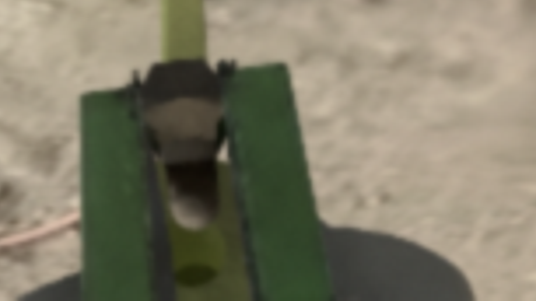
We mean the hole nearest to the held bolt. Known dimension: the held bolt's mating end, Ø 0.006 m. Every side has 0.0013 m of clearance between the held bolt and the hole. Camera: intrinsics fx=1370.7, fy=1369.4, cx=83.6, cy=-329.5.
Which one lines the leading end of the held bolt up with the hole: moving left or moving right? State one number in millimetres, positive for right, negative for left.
-1.4
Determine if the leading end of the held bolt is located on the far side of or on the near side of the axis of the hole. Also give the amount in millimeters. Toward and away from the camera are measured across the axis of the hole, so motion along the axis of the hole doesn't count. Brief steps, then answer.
Leading end at (195, 207), hole at (190, 250)
Gap along the axis ≈ 2.5 mm
Pushed straight in, it lands at (196, 216)
Its miss has a component of 33.5 px to the far side
Scale that way ≈ 8.22 px/mm
Offset = 33.5 / 8.22 = 4.1 mm
Final answer: far side, 4.1 mm
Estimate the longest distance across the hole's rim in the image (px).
72 px
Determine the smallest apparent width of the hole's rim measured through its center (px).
71 px
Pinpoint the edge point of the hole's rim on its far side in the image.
(185, 215)
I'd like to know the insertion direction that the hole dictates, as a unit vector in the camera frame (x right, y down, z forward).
[0.11, 0.70, 0.70]
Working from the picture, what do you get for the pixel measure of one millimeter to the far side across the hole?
8.4
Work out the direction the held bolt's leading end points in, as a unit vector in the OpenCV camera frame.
[0.11, 0.74, 0.66]
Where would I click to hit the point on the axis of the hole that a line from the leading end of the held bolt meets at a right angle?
(188, 242)
